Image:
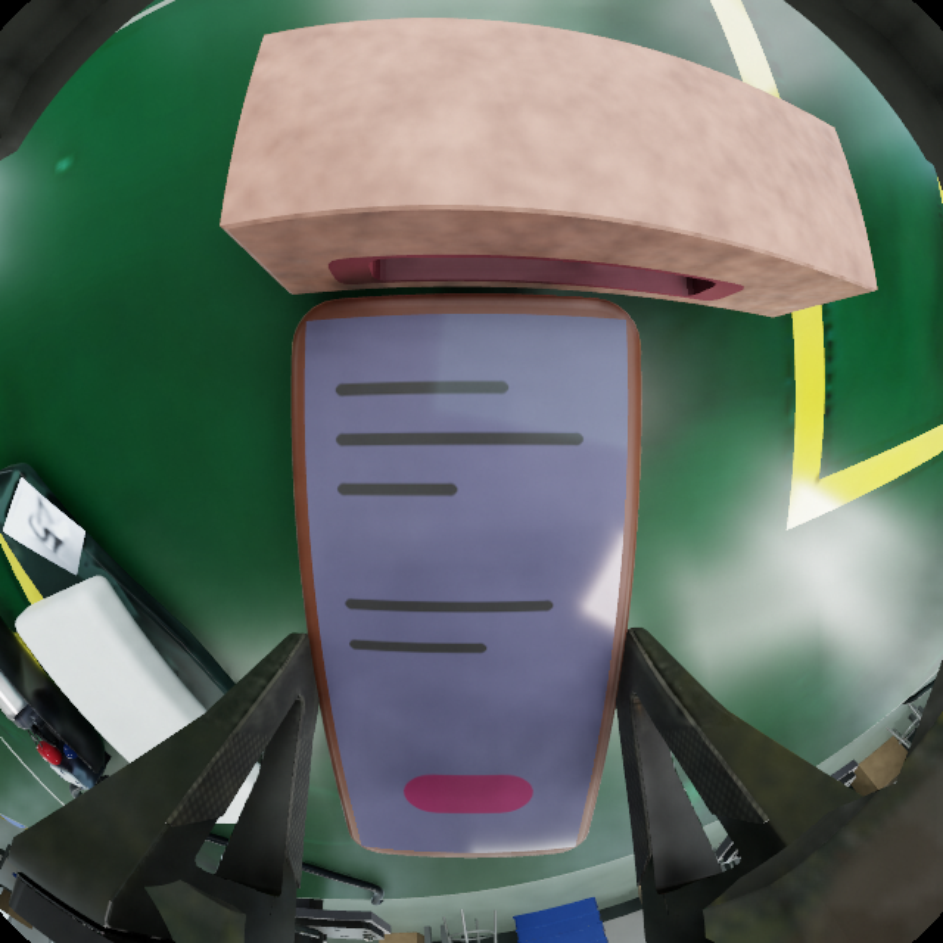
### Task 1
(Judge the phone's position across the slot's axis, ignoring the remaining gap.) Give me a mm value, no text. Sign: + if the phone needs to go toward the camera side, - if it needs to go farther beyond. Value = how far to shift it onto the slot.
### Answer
-2.8

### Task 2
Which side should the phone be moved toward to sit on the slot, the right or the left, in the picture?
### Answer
right

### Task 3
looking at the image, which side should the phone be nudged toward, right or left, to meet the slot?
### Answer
right
